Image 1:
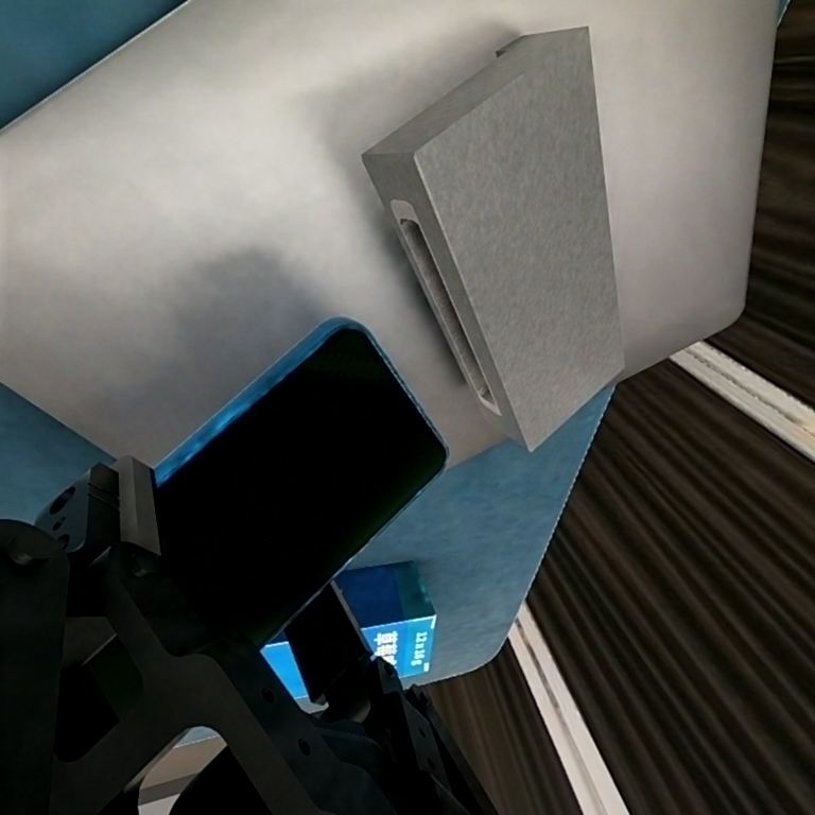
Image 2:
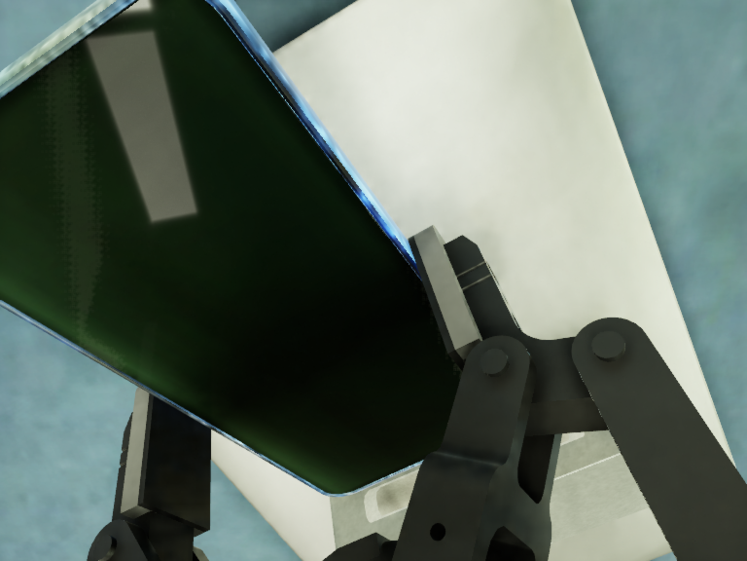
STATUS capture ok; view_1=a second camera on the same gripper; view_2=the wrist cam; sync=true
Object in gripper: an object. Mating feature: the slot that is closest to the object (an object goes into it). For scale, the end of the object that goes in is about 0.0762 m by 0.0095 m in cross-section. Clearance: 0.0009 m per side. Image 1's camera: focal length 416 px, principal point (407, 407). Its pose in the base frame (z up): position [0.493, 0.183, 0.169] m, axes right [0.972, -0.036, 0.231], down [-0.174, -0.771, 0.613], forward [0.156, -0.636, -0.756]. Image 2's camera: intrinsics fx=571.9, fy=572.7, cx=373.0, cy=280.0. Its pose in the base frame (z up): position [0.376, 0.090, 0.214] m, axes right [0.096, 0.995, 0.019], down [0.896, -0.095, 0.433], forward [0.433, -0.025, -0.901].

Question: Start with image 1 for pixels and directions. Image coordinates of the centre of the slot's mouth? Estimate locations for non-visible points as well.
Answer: (454, 326)
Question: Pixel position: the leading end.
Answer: (409, 391)
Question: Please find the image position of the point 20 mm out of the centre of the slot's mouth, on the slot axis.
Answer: (409, 363)
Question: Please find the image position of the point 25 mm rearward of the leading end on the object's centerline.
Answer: (354, 442)
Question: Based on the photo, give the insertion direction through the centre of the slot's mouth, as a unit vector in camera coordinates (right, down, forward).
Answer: [0.76, -0.64, 0.14]
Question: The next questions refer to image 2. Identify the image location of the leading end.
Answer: (426, 450)
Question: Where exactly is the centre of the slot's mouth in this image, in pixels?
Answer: (467, 465)
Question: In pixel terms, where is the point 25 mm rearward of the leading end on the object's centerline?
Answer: (393, 422)
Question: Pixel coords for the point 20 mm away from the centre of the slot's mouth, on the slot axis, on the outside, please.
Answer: (448, 443)
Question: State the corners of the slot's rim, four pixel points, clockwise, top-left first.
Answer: (374, 489), (558, 412), (571, 439), (379, 517)
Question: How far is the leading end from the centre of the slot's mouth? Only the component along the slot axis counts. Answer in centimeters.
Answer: 2.54 cm
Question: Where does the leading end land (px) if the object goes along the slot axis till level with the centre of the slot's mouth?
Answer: (452, 478)
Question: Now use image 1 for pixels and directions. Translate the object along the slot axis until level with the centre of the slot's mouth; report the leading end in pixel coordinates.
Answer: (465, 344)
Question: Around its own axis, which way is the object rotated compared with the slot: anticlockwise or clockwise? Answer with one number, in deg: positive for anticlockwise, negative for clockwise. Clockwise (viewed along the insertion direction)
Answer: 0
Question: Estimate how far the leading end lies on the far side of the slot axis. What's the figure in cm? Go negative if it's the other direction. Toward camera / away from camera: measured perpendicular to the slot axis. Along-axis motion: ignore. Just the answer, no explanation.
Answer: 0.26
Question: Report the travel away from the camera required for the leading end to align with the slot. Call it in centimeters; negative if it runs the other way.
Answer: -0.26
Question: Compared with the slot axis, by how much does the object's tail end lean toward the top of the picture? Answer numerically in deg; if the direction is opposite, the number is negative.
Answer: -3
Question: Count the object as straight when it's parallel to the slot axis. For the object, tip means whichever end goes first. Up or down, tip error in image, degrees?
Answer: Up 3°
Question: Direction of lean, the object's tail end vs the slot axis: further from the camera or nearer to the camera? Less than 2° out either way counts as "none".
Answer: none
